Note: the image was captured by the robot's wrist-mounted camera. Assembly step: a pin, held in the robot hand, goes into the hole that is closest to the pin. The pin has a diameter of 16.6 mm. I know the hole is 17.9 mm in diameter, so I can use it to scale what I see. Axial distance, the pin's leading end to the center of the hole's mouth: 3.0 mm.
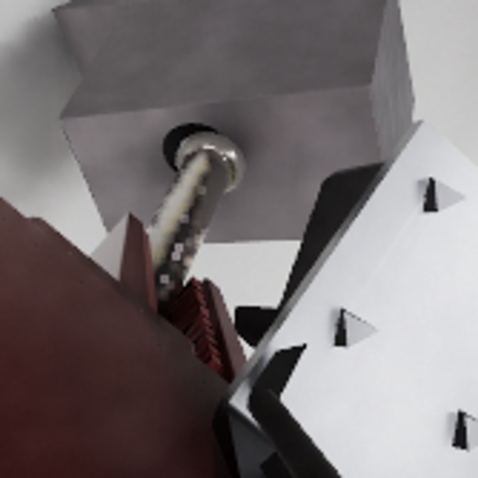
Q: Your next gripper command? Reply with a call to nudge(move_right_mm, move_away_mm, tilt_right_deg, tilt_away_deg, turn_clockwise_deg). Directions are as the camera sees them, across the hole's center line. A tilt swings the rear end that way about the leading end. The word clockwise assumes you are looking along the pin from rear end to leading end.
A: nudge(-3.7, 2.5, 4, 0, 0)
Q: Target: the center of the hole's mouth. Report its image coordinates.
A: (197, 153)
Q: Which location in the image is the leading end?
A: (212, 159)
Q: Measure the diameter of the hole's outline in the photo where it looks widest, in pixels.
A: 73 px
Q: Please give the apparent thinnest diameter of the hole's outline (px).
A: 56 px
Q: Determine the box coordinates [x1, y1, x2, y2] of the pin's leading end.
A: [179, 130, 246, 186]
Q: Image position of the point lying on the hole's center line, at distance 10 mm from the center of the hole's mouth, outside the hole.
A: (187, 178)
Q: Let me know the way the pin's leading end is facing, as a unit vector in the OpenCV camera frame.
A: [0.35, -0.60, 0.72]
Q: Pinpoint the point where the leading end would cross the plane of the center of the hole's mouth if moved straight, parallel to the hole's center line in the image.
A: (215, 151)
